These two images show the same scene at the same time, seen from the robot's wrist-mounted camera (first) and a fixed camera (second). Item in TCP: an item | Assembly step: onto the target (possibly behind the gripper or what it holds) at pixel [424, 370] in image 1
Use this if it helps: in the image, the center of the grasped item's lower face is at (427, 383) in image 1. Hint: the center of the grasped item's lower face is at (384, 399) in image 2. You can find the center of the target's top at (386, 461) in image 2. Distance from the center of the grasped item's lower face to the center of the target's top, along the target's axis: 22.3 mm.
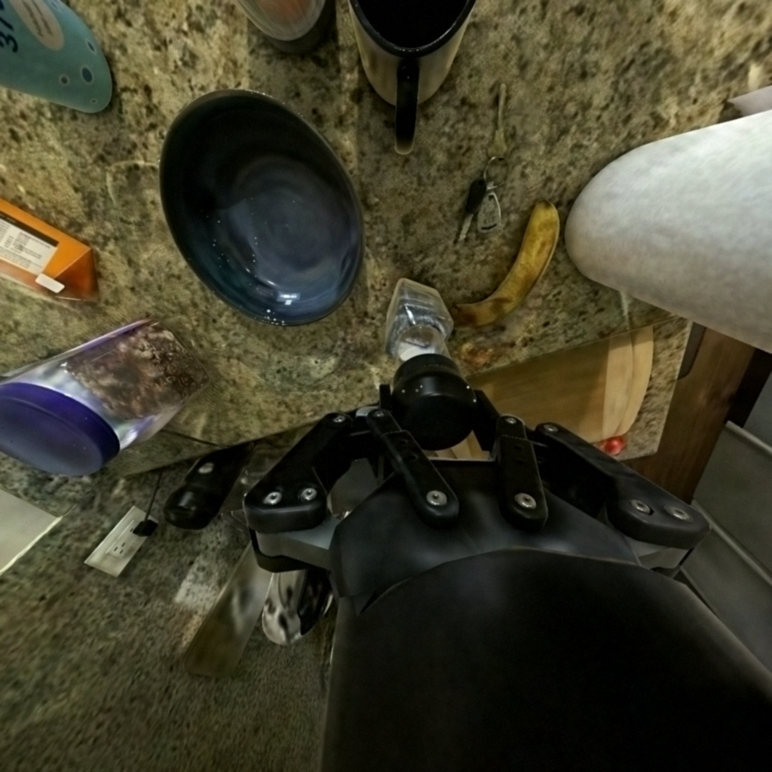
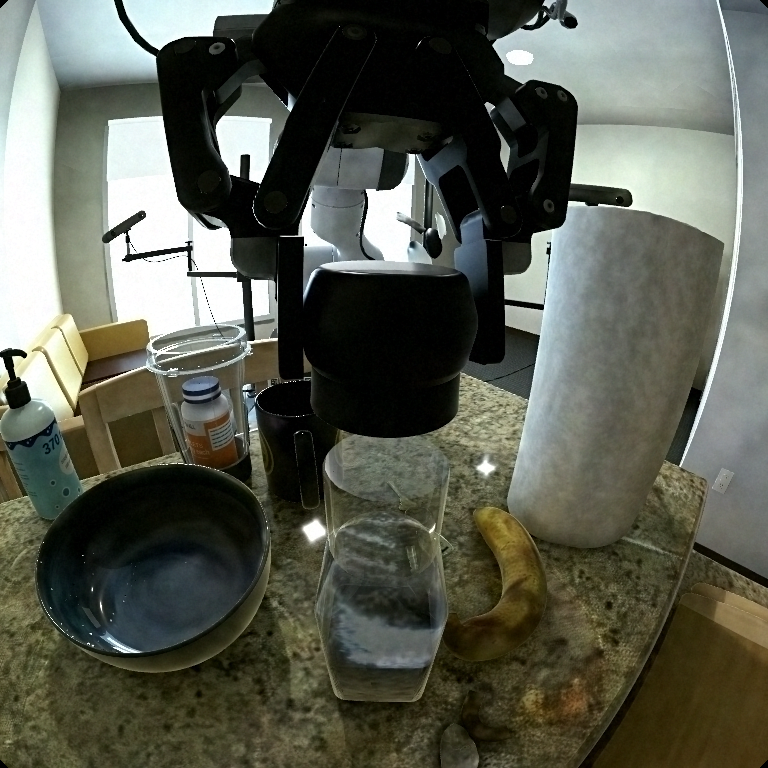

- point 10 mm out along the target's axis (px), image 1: (425, 377)
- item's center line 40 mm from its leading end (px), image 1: (434, 423)
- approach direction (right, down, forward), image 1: [0.03, -0.56, 0.83]
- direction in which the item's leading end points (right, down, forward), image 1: [0.02, -0.58, 0.82]
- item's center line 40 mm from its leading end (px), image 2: (390, 274)
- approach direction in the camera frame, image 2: [-0.02, 0.92, 0.39]
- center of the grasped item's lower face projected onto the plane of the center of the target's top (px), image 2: (383, 456)
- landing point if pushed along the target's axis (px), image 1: (424, 367)
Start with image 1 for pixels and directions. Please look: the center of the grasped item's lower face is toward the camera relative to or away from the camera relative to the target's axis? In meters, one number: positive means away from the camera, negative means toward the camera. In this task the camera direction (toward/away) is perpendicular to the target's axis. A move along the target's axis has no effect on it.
-0.0030
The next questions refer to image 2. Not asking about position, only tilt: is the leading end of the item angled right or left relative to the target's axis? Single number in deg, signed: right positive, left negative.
-1
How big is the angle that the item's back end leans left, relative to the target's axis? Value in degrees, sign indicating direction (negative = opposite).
-1
